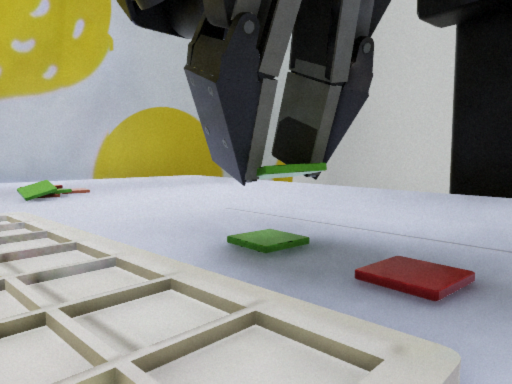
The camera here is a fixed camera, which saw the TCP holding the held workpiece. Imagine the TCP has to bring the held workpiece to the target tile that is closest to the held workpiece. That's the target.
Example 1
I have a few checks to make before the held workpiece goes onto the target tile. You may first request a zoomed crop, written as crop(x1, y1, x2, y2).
crop(190, 70, 410, 290)
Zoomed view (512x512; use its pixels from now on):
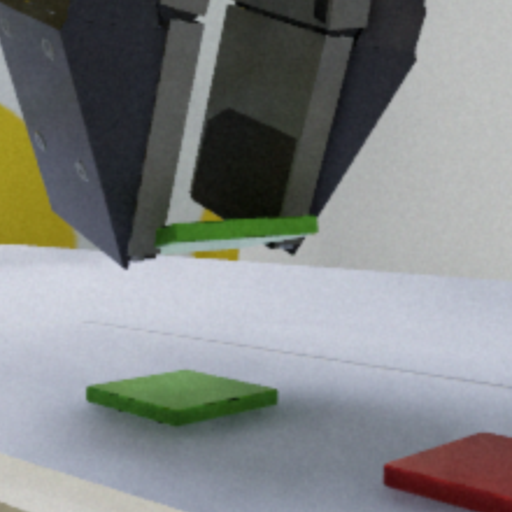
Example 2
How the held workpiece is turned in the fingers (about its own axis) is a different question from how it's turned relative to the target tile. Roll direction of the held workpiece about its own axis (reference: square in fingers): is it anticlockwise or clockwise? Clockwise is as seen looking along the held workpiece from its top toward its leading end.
Clockwise
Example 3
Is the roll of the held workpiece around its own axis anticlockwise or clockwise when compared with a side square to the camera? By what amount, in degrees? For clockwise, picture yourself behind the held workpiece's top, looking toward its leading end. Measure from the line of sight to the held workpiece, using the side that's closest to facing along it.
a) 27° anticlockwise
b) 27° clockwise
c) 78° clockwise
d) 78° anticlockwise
a
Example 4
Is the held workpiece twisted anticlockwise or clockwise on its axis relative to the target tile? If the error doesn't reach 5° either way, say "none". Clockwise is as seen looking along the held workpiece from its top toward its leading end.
Clockwise
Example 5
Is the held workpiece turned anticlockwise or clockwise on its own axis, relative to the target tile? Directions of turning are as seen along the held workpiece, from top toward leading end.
Clockwise
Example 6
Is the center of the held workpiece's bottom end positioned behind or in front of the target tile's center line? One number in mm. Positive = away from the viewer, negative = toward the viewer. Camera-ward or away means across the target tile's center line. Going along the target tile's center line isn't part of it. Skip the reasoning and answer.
-13
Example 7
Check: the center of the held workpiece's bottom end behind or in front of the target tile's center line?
In front
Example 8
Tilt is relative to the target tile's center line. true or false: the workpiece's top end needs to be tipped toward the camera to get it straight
true
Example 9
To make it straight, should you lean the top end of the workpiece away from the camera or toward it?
toward
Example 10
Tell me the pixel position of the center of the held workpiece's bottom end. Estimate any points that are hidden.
[213, 245]
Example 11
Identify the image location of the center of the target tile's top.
[181, 387]
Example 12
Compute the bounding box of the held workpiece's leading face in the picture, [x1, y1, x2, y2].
[115, 233, 321, 257]
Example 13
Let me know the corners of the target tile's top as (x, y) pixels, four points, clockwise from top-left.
[83, 385], [186, 368], [281, 388], [175, 410]
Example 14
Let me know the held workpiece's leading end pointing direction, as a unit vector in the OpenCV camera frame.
[0.10, 1.00, -0.02]
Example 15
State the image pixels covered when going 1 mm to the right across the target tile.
5.4
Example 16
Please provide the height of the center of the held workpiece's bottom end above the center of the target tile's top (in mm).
27 mm
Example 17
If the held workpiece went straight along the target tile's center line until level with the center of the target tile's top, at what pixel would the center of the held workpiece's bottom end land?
[212, 403]
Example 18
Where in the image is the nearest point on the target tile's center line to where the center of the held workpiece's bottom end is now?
[181, 242]
